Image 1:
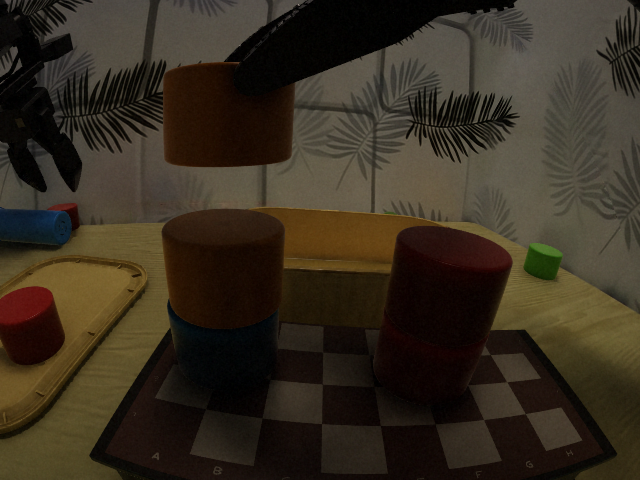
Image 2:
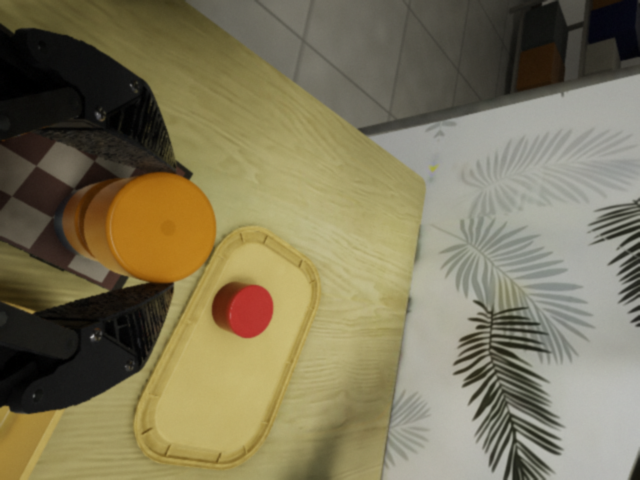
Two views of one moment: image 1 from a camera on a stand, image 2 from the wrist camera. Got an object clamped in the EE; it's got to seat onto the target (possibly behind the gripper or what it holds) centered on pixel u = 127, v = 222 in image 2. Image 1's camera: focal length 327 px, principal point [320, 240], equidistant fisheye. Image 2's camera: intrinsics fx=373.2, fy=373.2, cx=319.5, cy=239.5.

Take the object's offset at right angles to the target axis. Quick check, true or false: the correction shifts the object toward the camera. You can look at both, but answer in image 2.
False
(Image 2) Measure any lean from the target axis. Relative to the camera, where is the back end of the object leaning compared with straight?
Away from the camera
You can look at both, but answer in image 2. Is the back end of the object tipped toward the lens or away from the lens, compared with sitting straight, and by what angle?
Away from the lens, 2°
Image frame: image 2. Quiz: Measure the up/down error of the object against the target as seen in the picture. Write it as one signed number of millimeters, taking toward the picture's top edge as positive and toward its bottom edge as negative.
-2.7 mm
